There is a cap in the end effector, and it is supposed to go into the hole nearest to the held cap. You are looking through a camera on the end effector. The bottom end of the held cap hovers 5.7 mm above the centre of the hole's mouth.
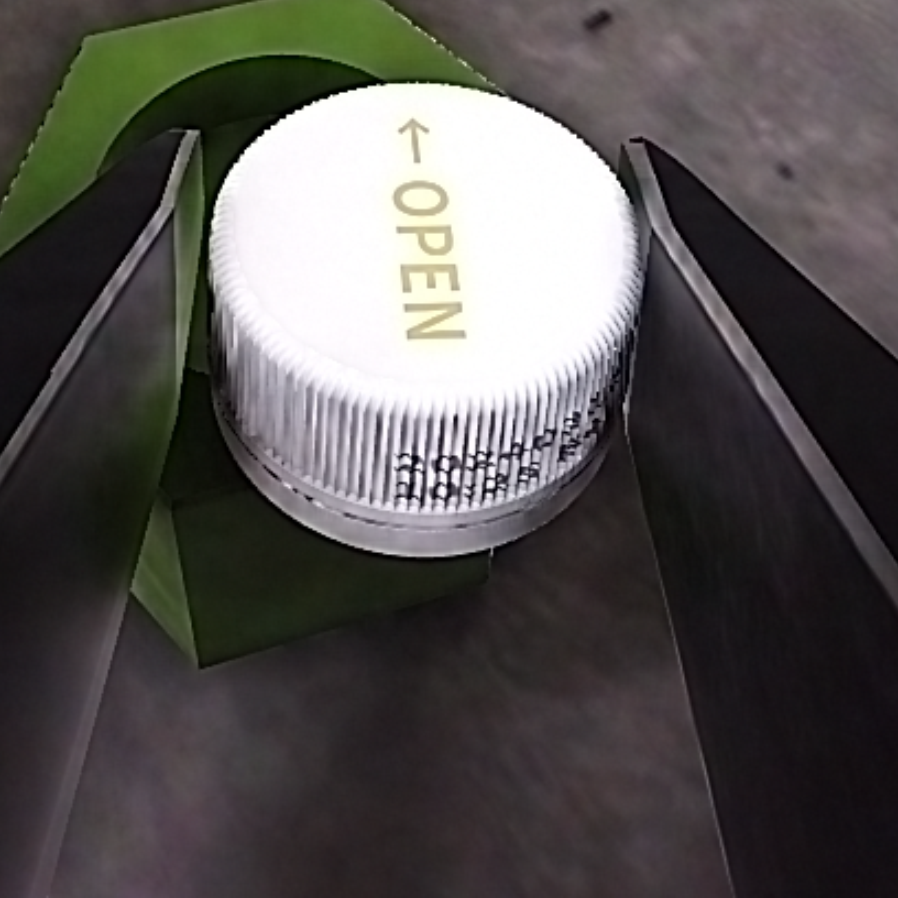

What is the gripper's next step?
Tilt the cap's top 3° left and 11° towards the camera, pivoting on its leading end. Move the cap 11 mm left and 18 mm away from the camera. Then guide it straight in.

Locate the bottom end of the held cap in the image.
(415, 369)

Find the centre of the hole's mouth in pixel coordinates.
(275, 204)

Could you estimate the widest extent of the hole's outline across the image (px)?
377

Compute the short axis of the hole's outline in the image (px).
324

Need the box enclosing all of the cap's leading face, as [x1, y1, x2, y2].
[210, 216, 618, 560]

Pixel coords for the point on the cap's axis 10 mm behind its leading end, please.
(424, 273)

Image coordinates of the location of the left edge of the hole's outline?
(87, 209)

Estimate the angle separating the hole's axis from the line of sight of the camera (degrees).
33

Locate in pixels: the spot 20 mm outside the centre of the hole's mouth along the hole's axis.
(266, 55)

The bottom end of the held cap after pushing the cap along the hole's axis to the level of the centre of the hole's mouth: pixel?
(413, 406)

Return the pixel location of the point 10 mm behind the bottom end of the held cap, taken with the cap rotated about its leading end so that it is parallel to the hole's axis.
(419, 297)
